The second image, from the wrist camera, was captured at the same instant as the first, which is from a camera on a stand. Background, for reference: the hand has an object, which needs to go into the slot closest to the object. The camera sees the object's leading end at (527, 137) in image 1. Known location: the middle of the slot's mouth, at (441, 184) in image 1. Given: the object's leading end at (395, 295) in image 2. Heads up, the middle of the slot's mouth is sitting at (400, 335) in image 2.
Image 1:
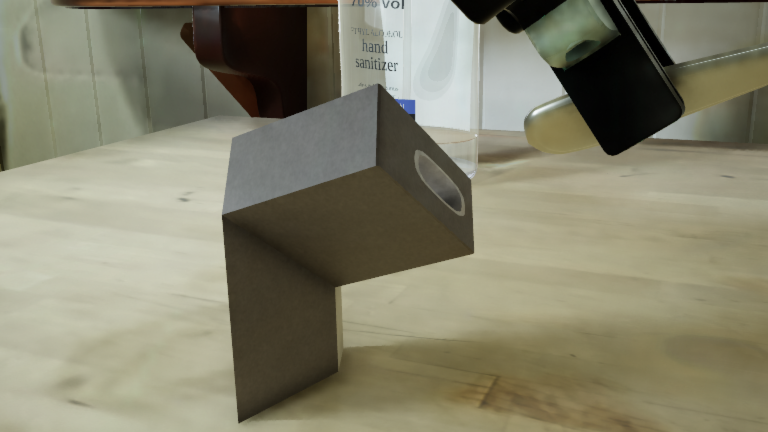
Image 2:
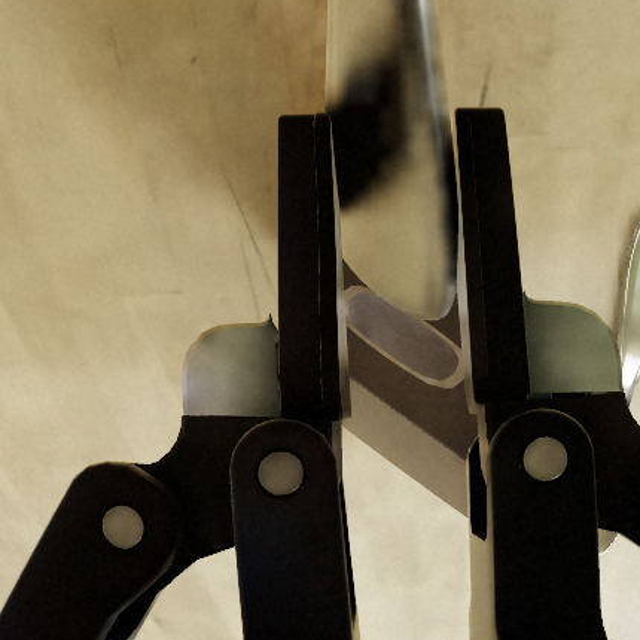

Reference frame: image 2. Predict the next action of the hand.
Shift the object 5.8 mm away from the viewer. Then guide it straight in.
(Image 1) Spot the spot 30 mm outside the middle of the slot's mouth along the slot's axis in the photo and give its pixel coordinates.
(535, 156)
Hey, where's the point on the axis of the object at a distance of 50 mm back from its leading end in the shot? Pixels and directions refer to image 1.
(714, 81)
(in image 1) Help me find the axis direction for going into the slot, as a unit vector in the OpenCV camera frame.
[-0.85, 0.24, 0.46]
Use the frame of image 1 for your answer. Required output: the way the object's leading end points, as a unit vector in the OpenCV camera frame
[-0.85, 0.23, 0.48]
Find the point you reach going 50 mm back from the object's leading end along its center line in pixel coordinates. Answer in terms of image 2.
(383, 96)
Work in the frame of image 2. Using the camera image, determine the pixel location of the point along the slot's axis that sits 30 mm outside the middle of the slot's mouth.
(393, 264)
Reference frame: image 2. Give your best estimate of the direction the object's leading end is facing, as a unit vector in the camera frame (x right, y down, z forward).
[0.02, 0.57, 0.82]
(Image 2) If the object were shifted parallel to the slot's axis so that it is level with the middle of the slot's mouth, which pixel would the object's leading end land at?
(402, 360)
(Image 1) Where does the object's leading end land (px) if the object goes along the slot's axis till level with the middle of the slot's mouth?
(434, 165)
